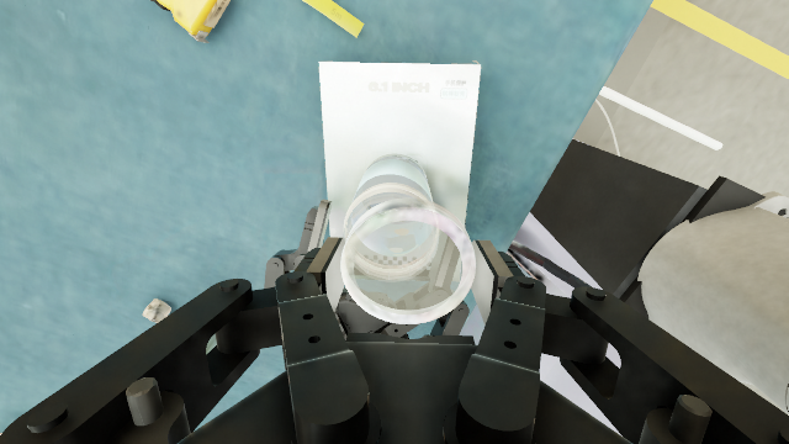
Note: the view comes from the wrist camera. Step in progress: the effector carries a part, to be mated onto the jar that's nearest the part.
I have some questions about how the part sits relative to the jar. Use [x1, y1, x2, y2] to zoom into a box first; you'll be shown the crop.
[320, 120, 550, 350]
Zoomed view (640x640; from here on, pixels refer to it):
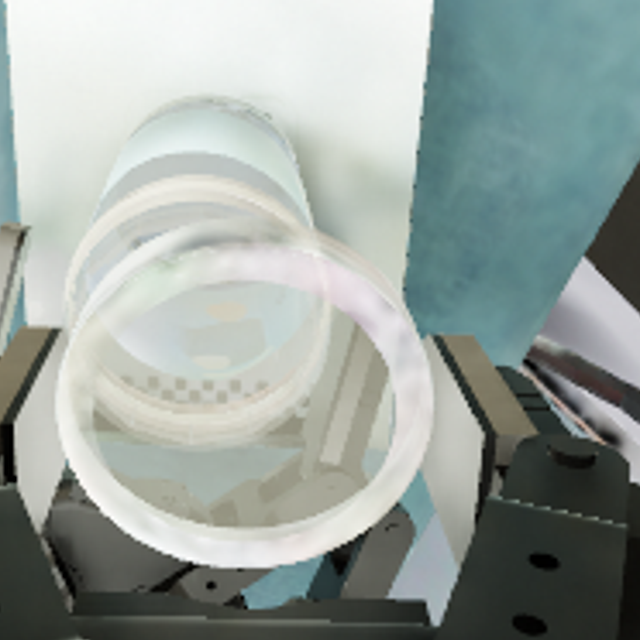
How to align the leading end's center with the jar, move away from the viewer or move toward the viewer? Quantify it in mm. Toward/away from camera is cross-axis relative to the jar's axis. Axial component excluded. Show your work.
Leading end at [243, 383], jar at [195, 333]
Gap along the axis ≈ 35.7 mm
Pushed straight on, it lands at [240, 293]
Its miss has a component of 40.5 px toward the viewer
Scale that way ≈ 4.7 px/mm
Offset = 40.5 / 4.7 = 8.6 mm
Answer: 8.6 mm away
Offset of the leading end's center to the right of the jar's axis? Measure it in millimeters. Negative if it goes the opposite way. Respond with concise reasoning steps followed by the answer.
Leading end at [243, 383], jar at [195, 333]
Gap along the axis ≈ 35.7 mm
Pushed straight on, it lands at [240, 293]
Its miss has a component of 44.3 px to the right
Scale that way ≈ 5.2 px/mm
Offset = 44.3 / 5.2 = 8.5 mm
Answer: 8.5
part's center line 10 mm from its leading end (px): [244, 416]
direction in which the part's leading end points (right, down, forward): [0.02, -0.39, 0.92]
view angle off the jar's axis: 26 degrees
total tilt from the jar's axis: 0 degrees
